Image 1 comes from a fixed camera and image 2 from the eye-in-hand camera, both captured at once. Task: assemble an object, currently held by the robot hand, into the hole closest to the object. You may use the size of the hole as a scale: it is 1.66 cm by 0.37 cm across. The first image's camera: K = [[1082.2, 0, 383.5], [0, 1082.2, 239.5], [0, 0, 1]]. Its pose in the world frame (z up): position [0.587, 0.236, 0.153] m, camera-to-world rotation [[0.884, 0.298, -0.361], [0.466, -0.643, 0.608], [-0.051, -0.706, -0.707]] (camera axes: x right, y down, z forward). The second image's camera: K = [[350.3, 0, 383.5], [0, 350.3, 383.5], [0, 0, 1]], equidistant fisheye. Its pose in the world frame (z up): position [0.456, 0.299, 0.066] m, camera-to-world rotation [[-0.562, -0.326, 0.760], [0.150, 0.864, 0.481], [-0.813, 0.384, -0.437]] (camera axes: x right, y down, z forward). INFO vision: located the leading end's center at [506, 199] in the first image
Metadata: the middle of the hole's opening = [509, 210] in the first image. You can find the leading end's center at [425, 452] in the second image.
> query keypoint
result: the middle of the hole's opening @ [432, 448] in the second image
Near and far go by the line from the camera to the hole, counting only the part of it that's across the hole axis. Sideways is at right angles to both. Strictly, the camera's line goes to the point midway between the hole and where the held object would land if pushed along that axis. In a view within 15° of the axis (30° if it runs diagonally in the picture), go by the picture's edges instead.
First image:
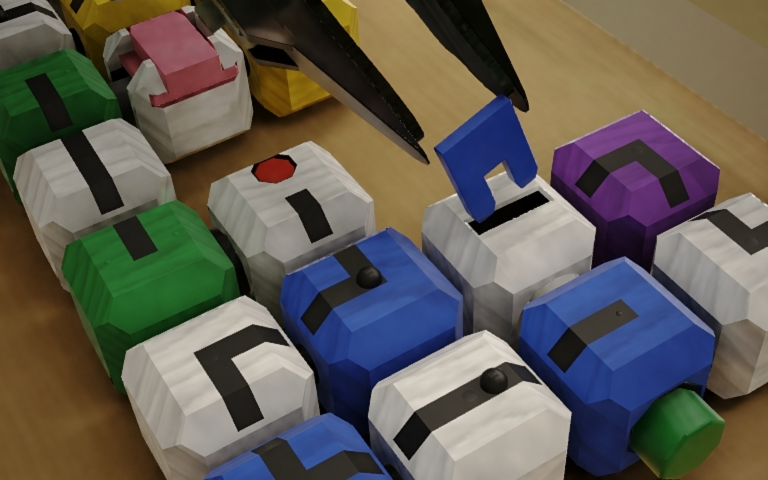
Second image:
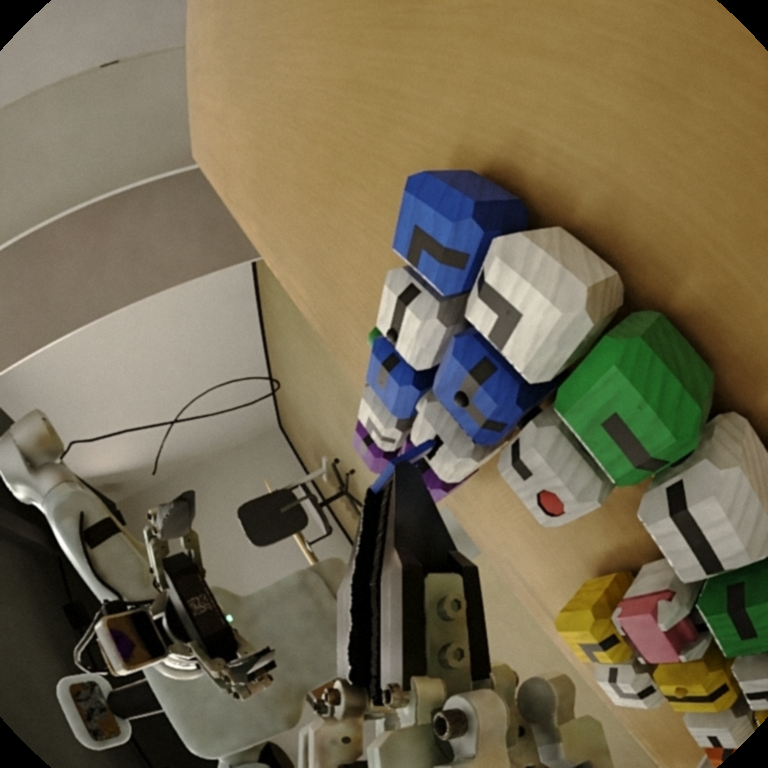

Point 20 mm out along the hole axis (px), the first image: [512, 130]
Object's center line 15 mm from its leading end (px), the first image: [483, 149]
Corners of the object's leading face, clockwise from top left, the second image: [434, 437], [438, 441], [417, 466], [414, 462]
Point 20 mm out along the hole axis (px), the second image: [386, 476]
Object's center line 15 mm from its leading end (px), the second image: [397, 469]
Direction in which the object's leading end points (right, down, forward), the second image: [0.68, -0.23, 0.70]
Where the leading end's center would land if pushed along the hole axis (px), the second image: [432, 447]
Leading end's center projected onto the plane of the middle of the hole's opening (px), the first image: [506, 211]
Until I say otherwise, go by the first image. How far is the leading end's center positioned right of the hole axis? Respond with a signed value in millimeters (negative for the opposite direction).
-0.5
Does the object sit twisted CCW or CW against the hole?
It sits twisted 2.0° CCW.
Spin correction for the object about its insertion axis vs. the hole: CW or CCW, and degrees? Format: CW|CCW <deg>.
CW 2.0
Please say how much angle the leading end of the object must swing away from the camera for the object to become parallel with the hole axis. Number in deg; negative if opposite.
-8.6
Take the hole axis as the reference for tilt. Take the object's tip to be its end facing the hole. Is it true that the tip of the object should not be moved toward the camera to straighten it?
No
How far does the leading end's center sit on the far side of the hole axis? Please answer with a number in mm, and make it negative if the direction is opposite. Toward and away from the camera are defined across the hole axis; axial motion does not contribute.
-0.4
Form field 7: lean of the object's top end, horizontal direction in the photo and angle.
Left, 17.6°
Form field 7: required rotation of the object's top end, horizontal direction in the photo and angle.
Right, 17.6°
